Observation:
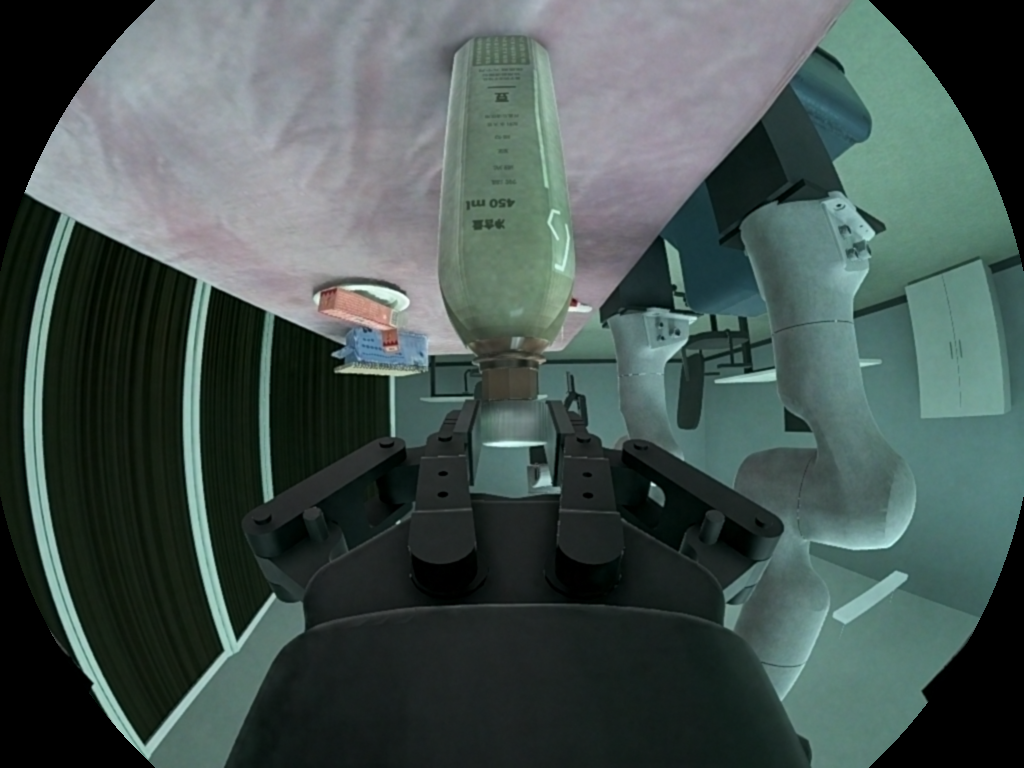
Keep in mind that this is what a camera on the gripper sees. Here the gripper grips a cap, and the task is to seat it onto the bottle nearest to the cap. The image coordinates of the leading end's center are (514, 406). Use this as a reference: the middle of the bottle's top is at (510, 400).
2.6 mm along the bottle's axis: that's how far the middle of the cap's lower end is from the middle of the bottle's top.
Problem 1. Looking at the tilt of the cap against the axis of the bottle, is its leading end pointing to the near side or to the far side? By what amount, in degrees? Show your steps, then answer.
If it were straight, the cap would be seen about 89° from end-on
It's seen about 80° from end-on
Its rear end leans 89 - 80 = 9° to the near side, so its leading end points to the far side
=> 9° to the far side
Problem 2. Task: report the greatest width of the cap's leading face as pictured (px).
67
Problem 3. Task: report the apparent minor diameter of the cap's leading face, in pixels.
12
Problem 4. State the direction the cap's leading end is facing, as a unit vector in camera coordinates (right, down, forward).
[-0.01, -0.97, 0.23]
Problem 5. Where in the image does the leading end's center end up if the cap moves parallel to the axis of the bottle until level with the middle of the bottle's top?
(514, 400)
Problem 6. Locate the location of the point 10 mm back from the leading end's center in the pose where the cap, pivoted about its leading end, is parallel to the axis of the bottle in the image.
(514, 429)
